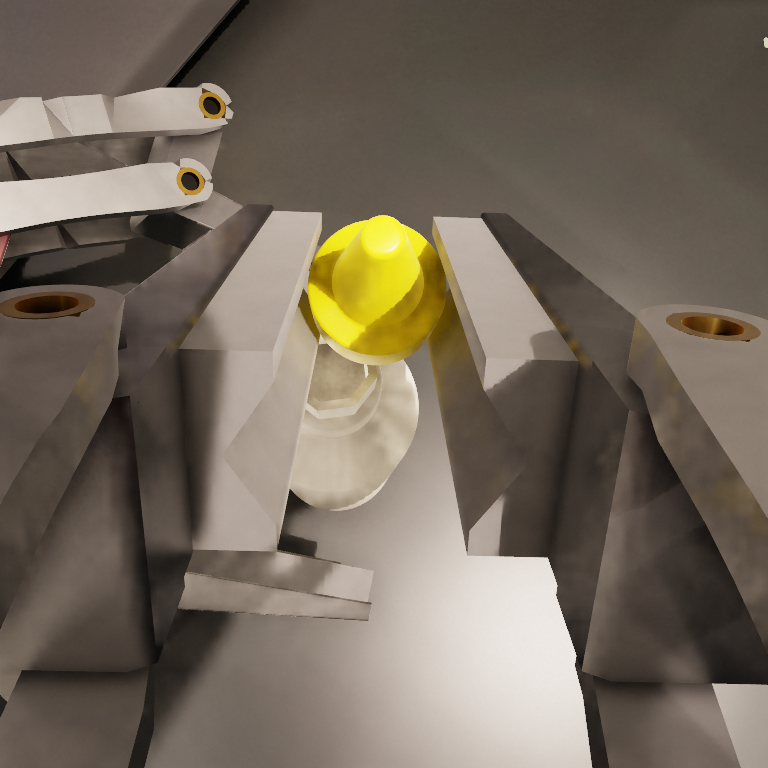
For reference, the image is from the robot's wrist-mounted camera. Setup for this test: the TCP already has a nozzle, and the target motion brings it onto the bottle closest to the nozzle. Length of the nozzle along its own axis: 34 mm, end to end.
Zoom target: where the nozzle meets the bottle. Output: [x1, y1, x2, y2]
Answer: [300, 100, 610, 410]
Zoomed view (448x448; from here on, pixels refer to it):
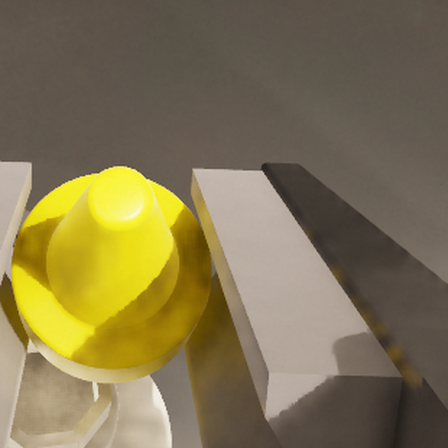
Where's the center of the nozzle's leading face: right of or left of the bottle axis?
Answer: right
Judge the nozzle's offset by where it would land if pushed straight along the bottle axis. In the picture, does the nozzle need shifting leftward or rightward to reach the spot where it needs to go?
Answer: It needs shifting leftward.
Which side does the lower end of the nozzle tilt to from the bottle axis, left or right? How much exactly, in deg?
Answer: right, 1°
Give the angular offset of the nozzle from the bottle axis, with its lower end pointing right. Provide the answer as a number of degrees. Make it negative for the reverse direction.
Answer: 1
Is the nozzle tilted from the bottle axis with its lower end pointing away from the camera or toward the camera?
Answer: away
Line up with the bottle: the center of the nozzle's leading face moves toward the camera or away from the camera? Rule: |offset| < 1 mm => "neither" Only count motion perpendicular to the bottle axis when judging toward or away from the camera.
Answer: toward
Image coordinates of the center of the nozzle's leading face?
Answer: [109, 293]
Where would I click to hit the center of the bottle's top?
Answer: [43, 382]
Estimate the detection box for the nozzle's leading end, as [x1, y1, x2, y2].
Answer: [17, 204, 200, 384]
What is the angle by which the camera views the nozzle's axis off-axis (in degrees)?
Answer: 13°
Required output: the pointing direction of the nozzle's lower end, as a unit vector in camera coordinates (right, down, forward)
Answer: [-0.04, 0.12, 0.99]
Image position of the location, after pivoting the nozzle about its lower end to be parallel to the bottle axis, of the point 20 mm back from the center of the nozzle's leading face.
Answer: [118, 226]
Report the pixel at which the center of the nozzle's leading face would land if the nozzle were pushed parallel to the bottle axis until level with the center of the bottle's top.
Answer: [107, 307]
